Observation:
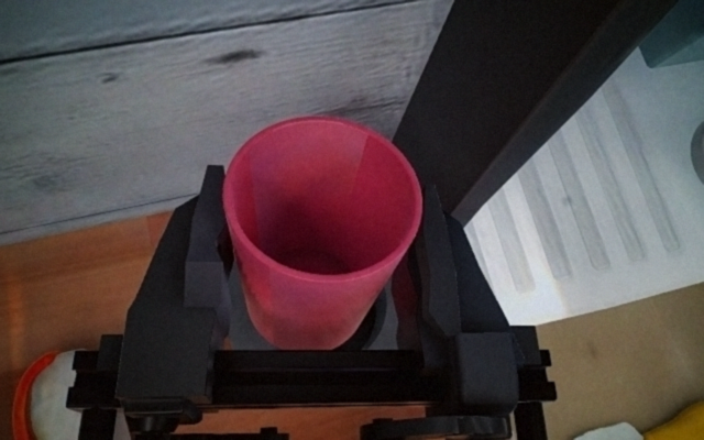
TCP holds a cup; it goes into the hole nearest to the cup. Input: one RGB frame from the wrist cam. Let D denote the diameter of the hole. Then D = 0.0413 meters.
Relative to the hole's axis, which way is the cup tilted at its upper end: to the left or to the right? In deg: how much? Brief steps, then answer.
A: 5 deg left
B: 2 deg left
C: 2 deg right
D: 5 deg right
Leading end at (306, 298)
50 mm back along its center line: (322, 203)
If it were straight, that would be at (315, 265)
The difference has a component of 7.3 px to the right
At about 4.8 px/mm, that's 7.3 / 4.8 = 1.5 mm
Its upper end leans asin(1.5 / 50) = 2° that way, so its leading end points to the left
Answer: C
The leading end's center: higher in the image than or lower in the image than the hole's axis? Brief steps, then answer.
Leading end at (306, 298), hole at (325, 301)
Gap along the axis ≈ 24.9 mm
Pushed straight in, it lands at (303, 308)
Its miss has a component of 7.2 px toward the bottom of the picture
Scale that way ≈ 3.03 px/mm
Offset = 7.2 / 3.03 = 2.4 mm
Answer: lower
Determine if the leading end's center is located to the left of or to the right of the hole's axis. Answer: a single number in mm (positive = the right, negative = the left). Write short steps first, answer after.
Leading end at (306, 298), hole at (325, 301)
Gap along the axis ≈ 24.9 mm
Pushed straight in, it lands at (303, 308)
Its miss has a component of 21.3 px to the left
Scale that way ≈ 3.03 px/mm
Offset = 21.3 / 3.03 = 7.0 mm
Answer: -7.0
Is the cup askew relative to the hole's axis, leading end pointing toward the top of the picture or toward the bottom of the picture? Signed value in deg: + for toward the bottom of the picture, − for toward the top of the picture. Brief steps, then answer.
Leading end at (306, 298)
50 mm back along its center line: (322, 203)
If it were straight, that would be at (315, 265)
The difference has a component of 64.4 px toward the top of the picture
At about 4.66 px/mm, that's 64.4 / 4.66 = 13.8 mm
Its upper end leans asin(13.8 / 50) = 16° that way, so its leading end points toward the bottom of the picture
Answer: 16
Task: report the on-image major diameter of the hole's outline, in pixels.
125 px
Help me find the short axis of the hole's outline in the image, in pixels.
124 px
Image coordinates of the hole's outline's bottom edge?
(324, 366)
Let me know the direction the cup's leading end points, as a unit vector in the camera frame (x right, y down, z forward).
[-0.14, 0.52, 0.84]
